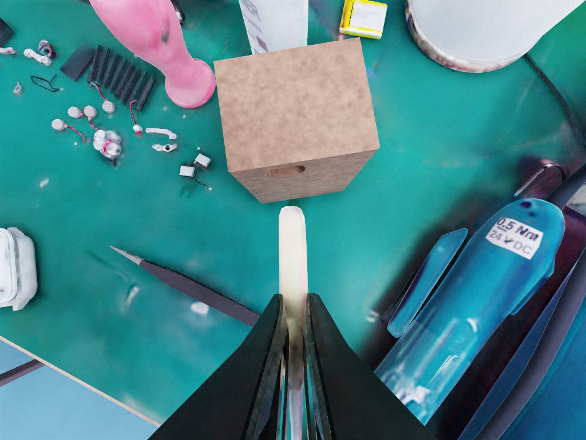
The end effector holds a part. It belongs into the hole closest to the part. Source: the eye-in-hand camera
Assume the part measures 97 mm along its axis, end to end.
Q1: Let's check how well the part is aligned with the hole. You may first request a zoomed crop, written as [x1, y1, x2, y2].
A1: [200, 120, 360, 280]
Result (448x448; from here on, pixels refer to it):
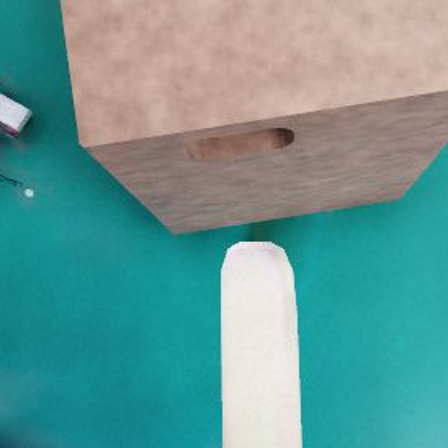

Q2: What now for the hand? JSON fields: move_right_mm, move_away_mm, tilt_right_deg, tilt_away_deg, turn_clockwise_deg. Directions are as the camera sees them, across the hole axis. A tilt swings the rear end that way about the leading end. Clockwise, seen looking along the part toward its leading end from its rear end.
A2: {"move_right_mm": -0.1, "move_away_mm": -0.4, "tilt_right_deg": 8, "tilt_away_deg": -1, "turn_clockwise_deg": 0}

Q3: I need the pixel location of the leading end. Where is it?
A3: [255, 242]

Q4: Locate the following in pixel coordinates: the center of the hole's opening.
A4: [240, 144]

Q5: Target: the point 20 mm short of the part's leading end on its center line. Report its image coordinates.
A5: [258, 388]

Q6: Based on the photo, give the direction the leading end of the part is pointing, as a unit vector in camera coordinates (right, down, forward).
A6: [-0.02, -1.00, 0.07]

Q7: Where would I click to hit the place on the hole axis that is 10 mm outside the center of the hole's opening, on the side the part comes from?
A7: [251, 215]

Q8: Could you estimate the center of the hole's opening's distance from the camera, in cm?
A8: 10.4 cm

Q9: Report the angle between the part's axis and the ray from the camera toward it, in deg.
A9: 83.2°

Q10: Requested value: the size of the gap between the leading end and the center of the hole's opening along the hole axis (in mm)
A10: 13.7 mm

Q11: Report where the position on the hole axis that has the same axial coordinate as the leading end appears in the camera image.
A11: [255, 241]

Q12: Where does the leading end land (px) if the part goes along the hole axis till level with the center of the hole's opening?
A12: [240, 145]
